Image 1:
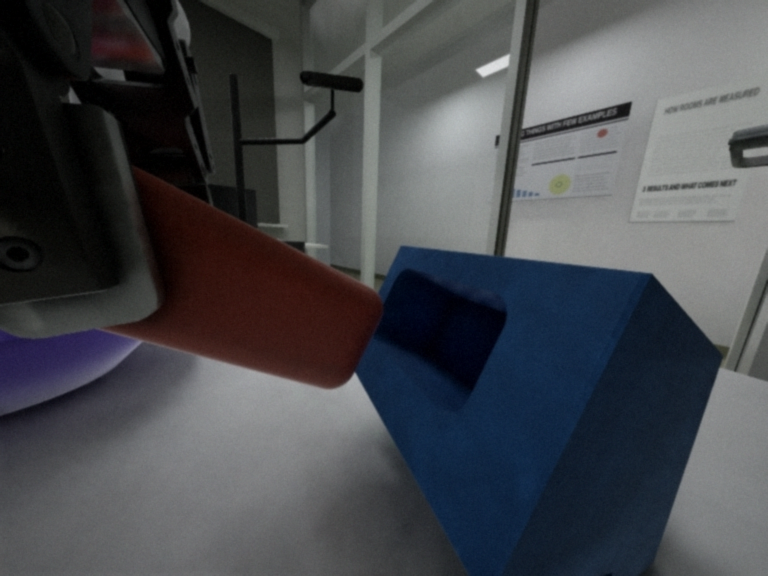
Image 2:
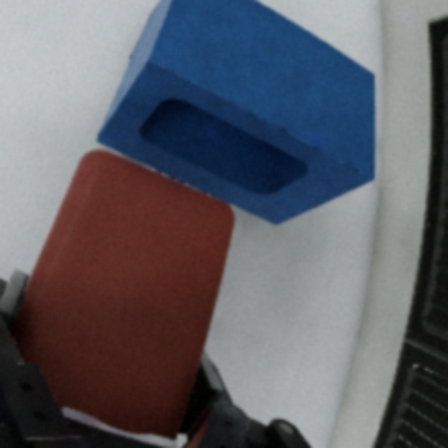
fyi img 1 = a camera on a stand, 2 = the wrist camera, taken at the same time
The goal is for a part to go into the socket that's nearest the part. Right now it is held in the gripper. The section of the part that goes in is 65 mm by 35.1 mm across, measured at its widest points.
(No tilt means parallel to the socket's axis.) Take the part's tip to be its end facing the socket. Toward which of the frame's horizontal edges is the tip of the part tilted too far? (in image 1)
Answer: Toward the bottom edge

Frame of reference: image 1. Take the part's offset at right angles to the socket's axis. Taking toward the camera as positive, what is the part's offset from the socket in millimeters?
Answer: -21.1 mm

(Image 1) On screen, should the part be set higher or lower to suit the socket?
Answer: higher

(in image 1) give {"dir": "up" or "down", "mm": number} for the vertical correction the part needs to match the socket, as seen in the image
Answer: {"dir": "up", "mm": 11.0}

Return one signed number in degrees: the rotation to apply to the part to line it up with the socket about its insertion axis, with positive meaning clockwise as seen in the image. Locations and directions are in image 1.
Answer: 2

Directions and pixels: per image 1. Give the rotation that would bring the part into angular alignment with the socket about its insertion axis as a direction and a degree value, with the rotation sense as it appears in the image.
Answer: clockwise 2 deg
